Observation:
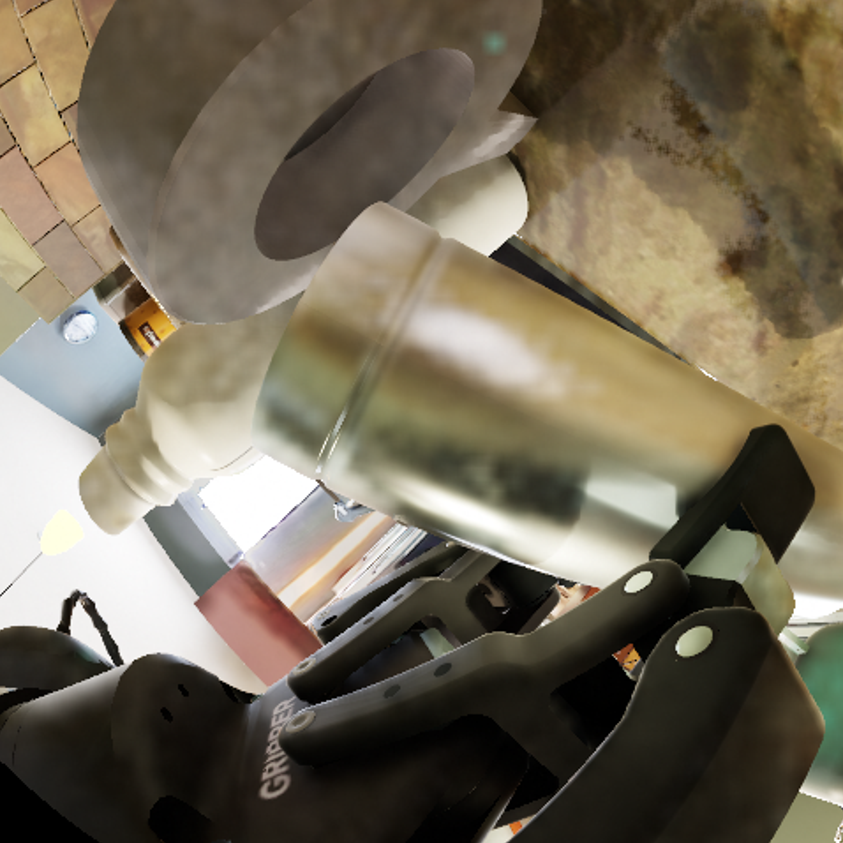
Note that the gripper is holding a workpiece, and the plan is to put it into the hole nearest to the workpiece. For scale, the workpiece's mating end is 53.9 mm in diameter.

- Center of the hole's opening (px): [372, 162]
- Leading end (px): [318, 325]
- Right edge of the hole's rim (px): [474, 81]
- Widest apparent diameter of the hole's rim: 285 px
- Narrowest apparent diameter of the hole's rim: 110 px
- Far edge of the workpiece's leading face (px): [337, 325]
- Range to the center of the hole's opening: 9.2 cm
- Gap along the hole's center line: 16 mm
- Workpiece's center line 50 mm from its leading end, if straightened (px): [496, 507]
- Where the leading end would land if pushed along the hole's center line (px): [270, 267]

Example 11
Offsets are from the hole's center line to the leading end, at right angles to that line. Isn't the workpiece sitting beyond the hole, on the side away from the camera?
Yes

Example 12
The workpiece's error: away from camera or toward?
Away from the camera.

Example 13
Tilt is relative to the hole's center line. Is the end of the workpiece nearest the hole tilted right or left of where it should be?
left

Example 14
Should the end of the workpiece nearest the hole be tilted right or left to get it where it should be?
right

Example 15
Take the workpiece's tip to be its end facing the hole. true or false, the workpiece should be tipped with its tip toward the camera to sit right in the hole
false
